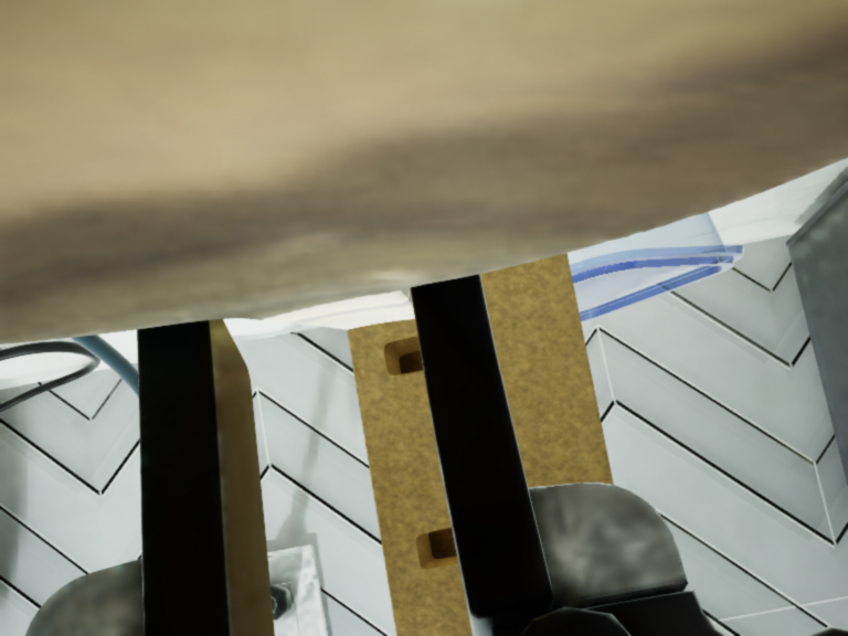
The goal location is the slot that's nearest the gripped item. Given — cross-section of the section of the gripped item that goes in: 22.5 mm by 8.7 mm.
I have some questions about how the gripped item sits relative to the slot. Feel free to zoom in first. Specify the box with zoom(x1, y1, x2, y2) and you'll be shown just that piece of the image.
zoom(250, 190, 470, 410)
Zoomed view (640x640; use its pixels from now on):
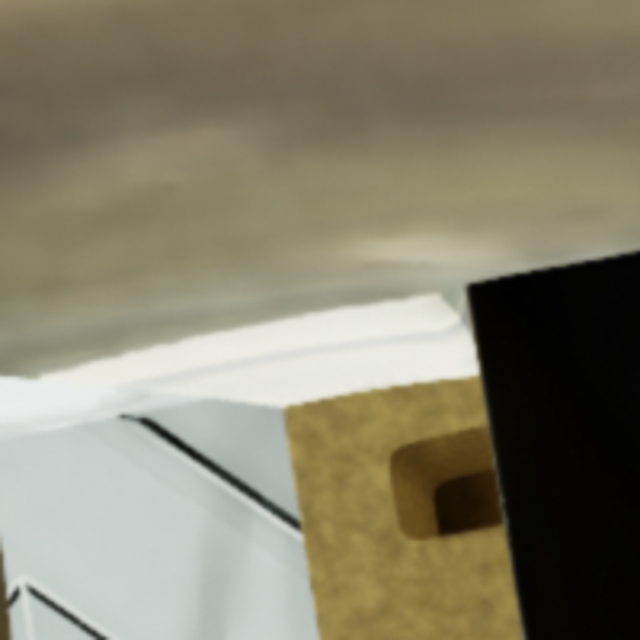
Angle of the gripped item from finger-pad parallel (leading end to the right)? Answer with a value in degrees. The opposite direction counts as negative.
0
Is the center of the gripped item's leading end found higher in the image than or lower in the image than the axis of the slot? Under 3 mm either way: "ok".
higher
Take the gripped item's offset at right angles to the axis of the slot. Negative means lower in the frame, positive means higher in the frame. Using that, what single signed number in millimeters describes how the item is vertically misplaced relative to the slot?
+9 mm
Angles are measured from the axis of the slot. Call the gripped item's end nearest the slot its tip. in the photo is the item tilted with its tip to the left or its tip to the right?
left
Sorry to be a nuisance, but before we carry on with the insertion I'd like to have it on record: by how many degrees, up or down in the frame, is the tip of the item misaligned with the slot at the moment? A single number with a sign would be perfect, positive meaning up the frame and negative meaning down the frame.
+7°
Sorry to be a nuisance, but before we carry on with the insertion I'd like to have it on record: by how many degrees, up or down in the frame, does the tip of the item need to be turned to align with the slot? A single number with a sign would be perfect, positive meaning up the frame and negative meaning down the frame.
-7°
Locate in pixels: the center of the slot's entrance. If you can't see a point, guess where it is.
(503, 473)
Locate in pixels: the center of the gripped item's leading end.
(373, 349)
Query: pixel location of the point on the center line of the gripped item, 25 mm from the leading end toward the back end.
(364, 340)
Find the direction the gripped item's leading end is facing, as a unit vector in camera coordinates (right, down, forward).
[-0.01, 0.03, 1.00]
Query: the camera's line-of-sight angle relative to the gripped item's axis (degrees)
3 deg
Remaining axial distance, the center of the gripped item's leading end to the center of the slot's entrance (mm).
Hard to tell when looking along the axis: about 9 to 43 mm. A side view would help.
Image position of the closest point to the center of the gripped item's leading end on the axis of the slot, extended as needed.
(470, 440)
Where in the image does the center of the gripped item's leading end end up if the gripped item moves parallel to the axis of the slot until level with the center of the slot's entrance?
(415, 390)
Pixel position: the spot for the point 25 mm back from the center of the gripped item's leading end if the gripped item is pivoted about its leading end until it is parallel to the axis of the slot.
(331, 308)
